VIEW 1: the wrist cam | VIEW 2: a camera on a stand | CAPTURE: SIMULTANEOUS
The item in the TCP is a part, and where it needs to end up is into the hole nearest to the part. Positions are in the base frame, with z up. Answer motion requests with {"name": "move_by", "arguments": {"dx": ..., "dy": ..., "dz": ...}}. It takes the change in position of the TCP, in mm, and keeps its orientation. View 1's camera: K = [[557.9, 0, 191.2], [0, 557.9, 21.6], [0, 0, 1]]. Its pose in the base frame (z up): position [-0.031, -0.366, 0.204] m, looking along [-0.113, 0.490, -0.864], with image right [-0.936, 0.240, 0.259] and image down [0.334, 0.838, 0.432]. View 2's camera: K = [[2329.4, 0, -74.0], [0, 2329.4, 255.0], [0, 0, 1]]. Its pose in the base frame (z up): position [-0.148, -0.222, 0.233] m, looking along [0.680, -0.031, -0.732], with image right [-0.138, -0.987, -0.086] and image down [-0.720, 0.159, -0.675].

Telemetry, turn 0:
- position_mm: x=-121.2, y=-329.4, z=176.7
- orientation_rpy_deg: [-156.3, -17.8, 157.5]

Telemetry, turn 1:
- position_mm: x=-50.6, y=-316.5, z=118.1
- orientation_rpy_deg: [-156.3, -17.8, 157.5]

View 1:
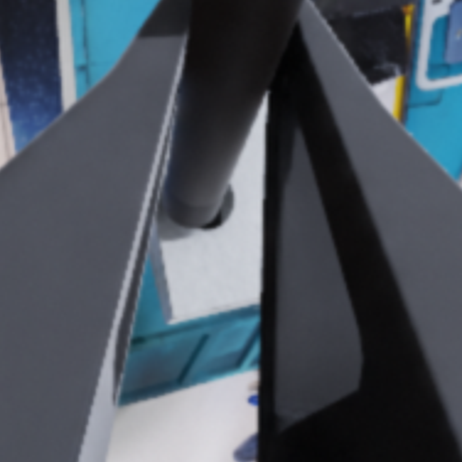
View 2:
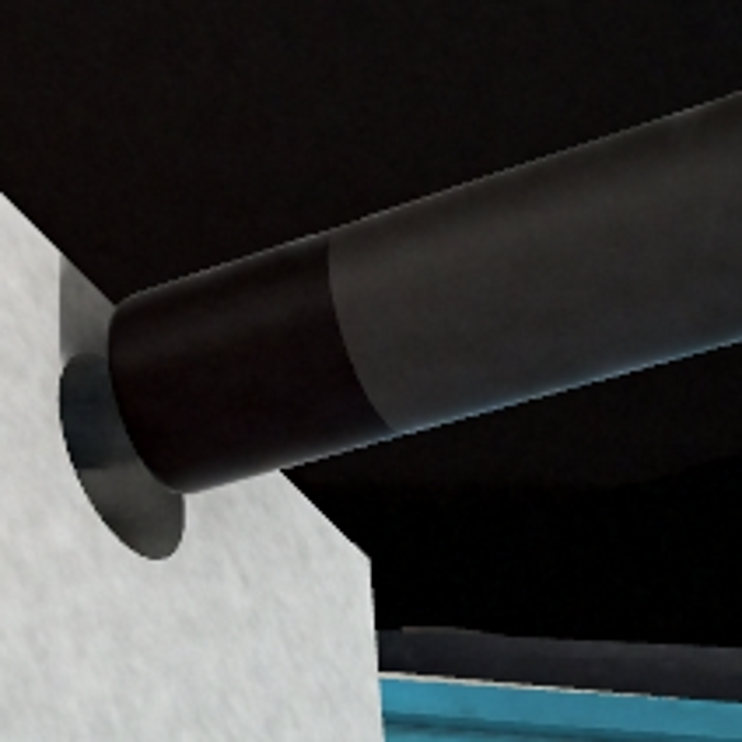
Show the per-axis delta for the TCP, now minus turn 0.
x=70.6, y=12.9, z=-58.6
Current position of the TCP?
x=-50.6, y=-316.5, z=118.1
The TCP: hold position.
{"name": "move_by", "arguments": {"dx": 0.0, "dy": 0.0, "dz": 0.0}}
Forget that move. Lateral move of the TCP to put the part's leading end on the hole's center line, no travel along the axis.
{"name": "move_by", "arguments": {"dx": -4.4, "dy": 0.8, "dz": 0.0}}
